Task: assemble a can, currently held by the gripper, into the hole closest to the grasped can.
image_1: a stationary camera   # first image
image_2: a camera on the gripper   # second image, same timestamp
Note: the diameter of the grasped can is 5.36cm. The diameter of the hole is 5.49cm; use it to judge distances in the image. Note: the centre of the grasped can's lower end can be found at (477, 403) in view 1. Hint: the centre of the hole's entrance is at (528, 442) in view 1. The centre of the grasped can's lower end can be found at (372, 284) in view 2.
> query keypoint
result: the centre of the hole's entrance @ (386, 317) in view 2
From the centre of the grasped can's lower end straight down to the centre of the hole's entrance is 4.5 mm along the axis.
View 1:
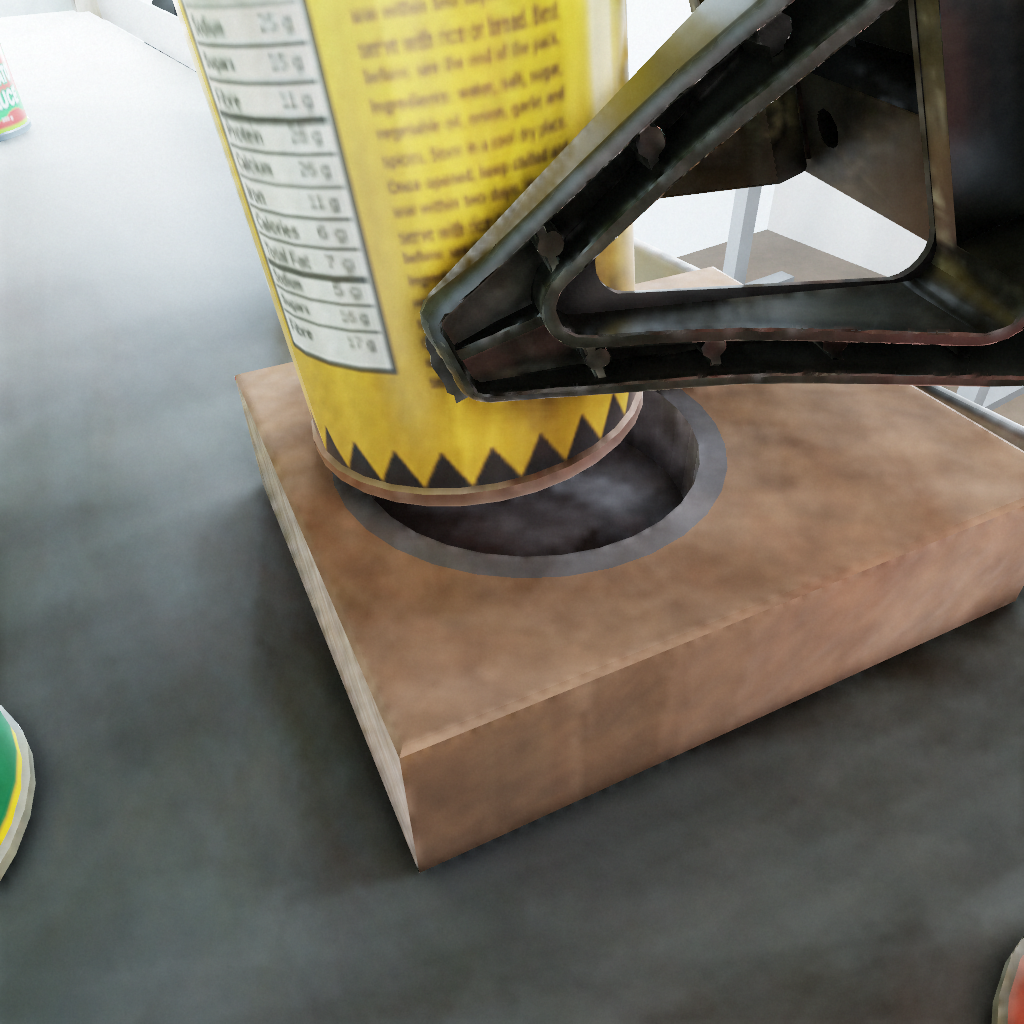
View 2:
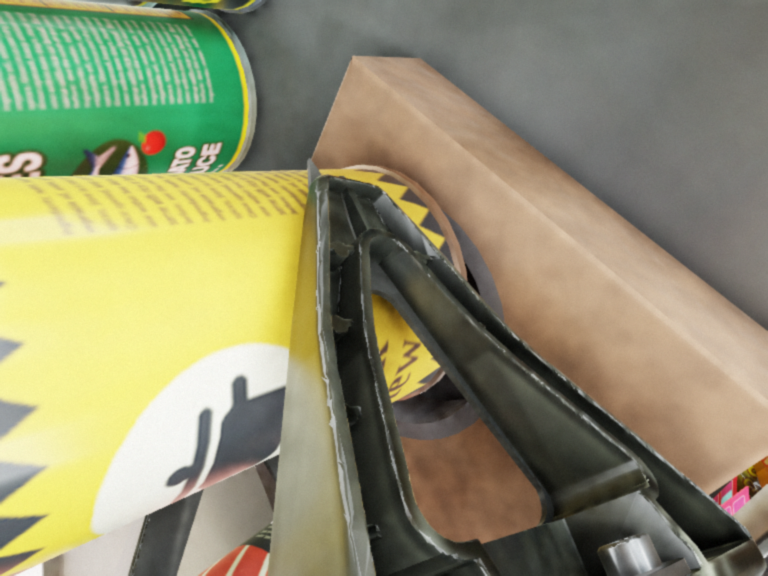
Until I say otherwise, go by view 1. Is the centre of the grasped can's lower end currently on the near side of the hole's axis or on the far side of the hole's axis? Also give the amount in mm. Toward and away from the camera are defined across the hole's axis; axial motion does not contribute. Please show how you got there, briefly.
View 1: leading end at (477, 403), hole at (528, 442)
View 2: leading end at (372, 284), hole at (386, 317)
Let g be the gap along the axis, d the offset away from view 1's camera, and s the offset to the right in view 1
s ≈ -8.1 mm
In view 1 it looks 6.3 mm out along the axis: 0.82 g + 0.57 d + 0.02 s = 6.3
In view 2 it looks -0.3 mm out along the axis: 0.69 g - 0.72 d - 0.01 s = -0.3
Solving: g = 4.5 mm, d = 4.9 mm
Answer: 4.9 mm to the far side
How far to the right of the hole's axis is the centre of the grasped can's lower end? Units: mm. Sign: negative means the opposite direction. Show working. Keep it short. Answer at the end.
Leading end at (477, 403), hole at (528, 442)
Gap along the axis ≈ 4.5 mm
Pushed straight in, it lands at (479, 426)
Its miss has a component of 48.8 px left
Scale that way ≈ 6.04 px/mm
Offset = 48.8 / 6.04 = 8.1 mm
Answer: -8.1
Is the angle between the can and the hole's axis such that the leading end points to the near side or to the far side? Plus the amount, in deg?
0°
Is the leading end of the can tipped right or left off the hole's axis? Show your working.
Leading end at (477, 403)
50 mm back along its center line: (417, 66)
If it were straight, that would be at (462, 62)
The difference has a component of 44.4 px left
At about 7.98 px/mm, that's 44.4 / 7.98 = 5.6 mm
Its back end leans asin(5.6 / 50) = 6° that way, so its leading end points right
Answer: Right
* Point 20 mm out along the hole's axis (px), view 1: (528, 330)
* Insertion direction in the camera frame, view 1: [0.01, 0.77, 0.64]
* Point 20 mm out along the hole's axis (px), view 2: (328, 344)
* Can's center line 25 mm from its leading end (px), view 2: (286, 304)
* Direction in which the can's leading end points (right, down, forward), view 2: [0.67, -0.16, 0.72]
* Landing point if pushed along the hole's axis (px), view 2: (384, 279)
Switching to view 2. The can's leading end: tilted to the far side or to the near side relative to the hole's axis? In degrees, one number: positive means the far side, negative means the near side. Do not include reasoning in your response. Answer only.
0
